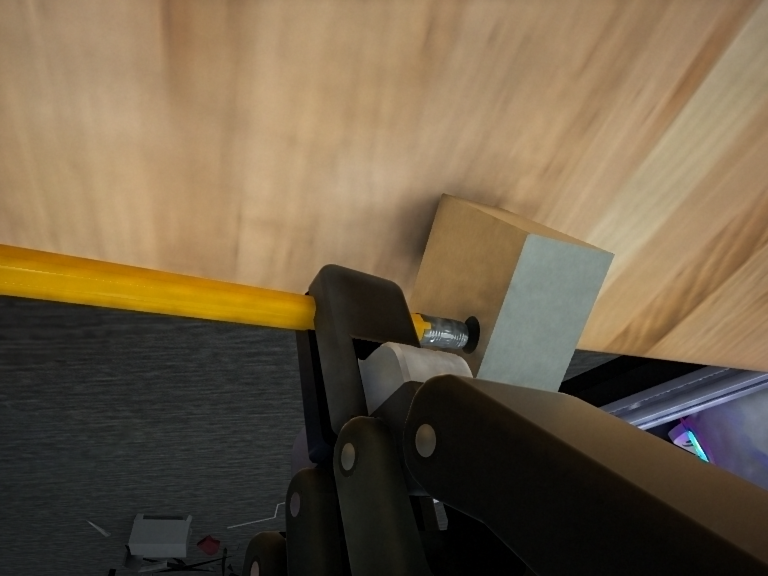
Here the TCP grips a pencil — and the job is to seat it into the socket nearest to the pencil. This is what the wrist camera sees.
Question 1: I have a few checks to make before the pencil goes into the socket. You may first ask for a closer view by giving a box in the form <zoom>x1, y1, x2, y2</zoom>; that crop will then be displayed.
<zoom>400, 280, 510, 390</zoom>
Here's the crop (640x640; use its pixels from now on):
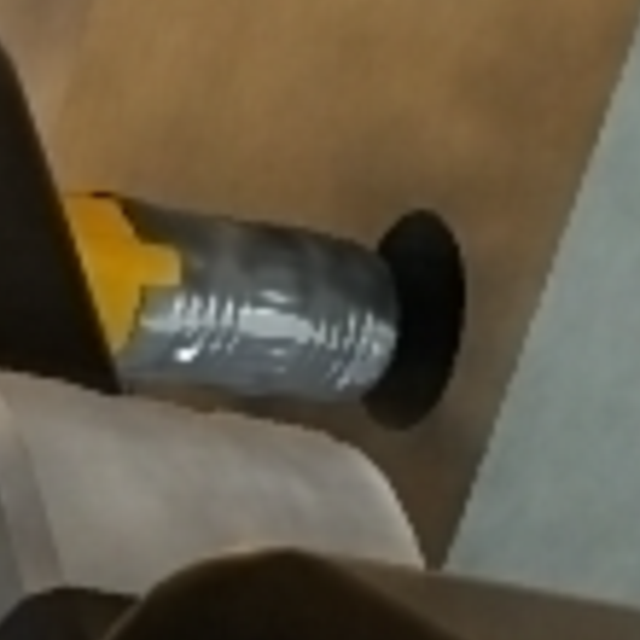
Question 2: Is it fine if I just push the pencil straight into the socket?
No. Tilt the pencil's rear end 18.8 degrees away from the viewer, pivoting on its leading end. Then push it straight in.
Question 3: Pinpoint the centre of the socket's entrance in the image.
(407, 319)
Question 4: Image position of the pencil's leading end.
(343, 321)
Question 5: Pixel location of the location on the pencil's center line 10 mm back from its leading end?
(183, 298)
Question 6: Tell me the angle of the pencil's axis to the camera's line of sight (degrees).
44.6 degrees
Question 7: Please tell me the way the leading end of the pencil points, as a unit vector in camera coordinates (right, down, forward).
[0.80, 0.16, 0.58]
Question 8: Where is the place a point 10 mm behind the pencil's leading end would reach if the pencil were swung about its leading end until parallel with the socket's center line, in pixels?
(145, 289)
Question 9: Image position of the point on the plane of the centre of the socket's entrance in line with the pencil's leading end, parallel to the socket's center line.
(410, 332)
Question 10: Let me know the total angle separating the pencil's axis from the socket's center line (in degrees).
18.8 degrees
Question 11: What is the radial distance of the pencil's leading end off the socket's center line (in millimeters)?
0.8 mm
